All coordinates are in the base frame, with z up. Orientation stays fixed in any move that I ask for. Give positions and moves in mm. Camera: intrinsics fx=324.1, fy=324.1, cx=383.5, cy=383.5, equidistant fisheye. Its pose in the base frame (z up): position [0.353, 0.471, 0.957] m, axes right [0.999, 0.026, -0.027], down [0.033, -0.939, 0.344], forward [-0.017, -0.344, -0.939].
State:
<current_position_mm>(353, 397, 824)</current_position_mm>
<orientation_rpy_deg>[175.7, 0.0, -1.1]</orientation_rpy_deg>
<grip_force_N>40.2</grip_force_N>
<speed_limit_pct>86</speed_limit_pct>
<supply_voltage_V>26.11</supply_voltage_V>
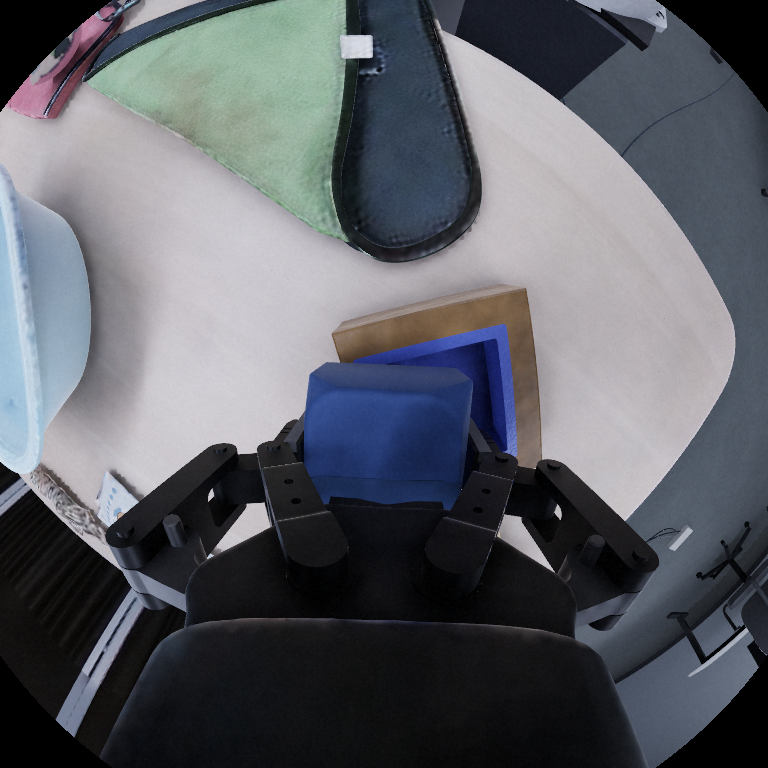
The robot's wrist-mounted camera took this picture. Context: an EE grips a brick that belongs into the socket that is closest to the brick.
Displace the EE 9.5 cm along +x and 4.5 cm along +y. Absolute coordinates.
(448, 442, 824)
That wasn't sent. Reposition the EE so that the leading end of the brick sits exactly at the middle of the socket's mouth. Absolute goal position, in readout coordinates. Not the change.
(383, 403, 816)
